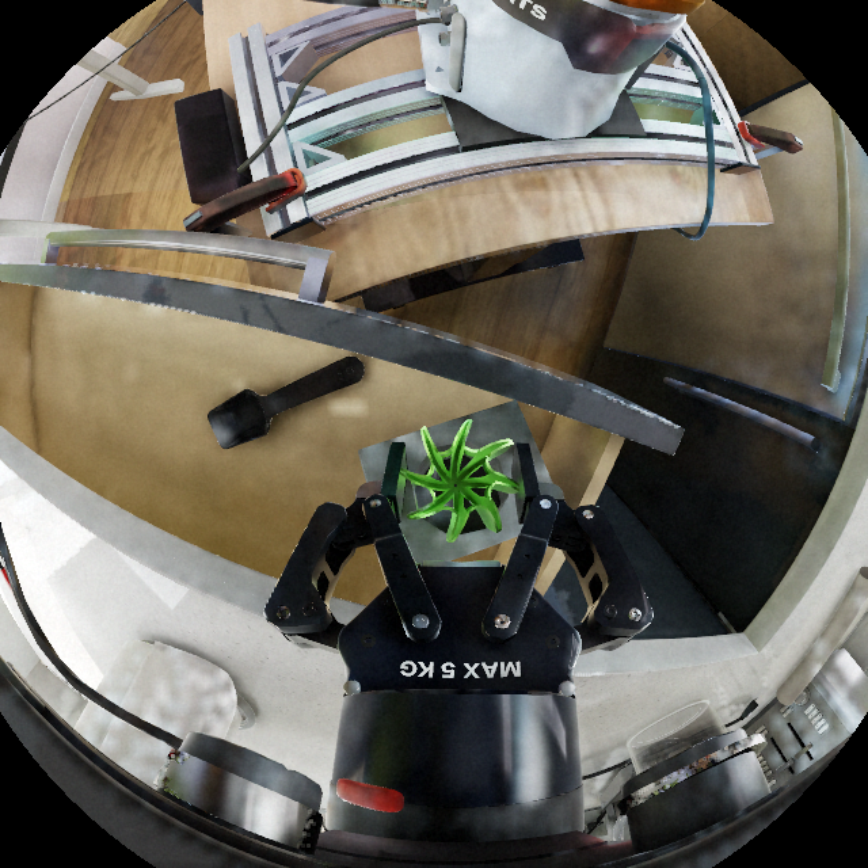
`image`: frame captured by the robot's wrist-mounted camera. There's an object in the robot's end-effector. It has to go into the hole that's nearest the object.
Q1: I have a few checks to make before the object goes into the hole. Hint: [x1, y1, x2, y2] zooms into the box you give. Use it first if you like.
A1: [360, 370, 580, 590]
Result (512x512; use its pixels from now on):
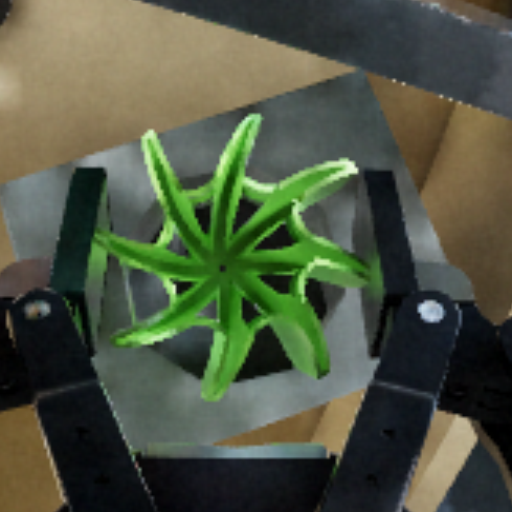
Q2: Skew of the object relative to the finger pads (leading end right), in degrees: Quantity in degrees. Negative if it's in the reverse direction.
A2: -3
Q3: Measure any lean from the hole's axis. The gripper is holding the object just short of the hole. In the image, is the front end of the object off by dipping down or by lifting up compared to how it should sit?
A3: up
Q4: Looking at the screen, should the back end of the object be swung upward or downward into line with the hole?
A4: upward
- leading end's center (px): [223, 268]
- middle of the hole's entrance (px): [232, 272]
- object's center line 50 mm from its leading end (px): [236, 254]
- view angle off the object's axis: 4°
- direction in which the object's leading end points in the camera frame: [0.01, 0.20, 0.98]
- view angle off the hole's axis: 12°
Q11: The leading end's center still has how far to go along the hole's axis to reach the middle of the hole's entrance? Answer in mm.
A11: Hard to tell when looking along the axis: probably 0 to 19 mm. A side view would settle it.
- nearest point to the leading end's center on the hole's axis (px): [233, 271]
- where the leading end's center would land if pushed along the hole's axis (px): [222, 270]
